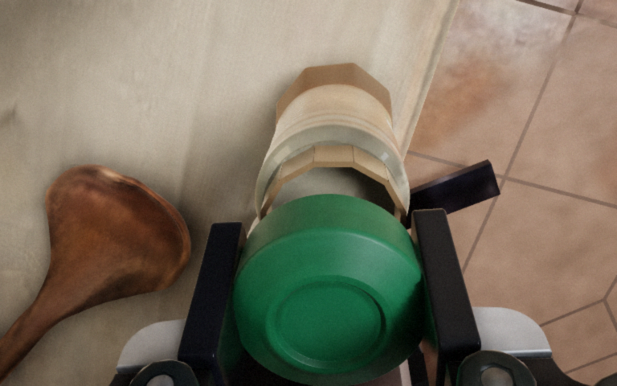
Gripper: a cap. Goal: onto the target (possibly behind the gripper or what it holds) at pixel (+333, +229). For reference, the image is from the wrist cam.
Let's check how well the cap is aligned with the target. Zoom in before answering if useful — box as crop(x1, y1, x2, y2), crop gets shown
crop(200, 46, 540, 386)
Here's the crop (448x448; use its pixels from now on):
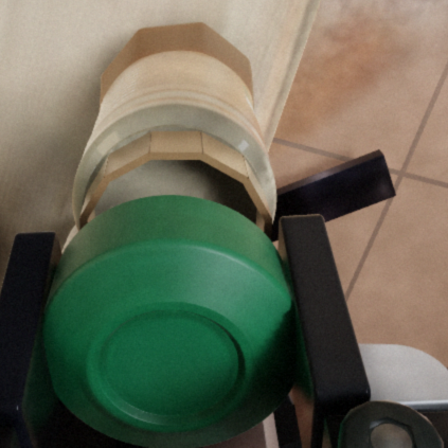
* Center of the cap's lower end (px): (170, 297)
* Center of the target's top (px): (175, 241)
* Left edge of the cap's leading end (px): (53, 296)
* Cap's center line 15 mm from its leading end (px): (170, 354)
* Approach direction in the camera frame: [0.04, -0.40, 0.92]
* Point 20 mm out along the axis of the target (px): (175, 301)
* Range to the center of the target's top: 12.7 cm
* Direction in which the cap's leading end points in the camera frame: [0.03, -0.46, 0.89]
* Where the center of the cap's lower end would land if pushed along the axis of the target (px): (170, 274)
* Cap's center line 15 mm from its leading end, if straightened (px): (169, 349)

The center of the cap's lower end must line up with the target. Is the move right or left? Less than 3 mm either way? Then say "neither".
neither

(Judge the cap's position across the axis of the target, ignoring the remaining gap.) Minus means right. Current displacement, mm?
0.8 mm

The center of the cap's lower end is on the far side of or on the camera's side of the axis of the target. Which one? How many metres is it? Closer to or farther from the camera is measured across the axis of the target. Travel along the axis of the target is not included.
Far side, 0.0068 m

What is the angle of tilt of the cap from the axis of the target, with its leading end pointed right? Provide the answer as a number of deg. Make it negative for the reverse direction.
0

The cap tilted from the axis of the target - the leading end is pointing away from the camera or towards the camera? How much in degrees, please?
Towards, 4°
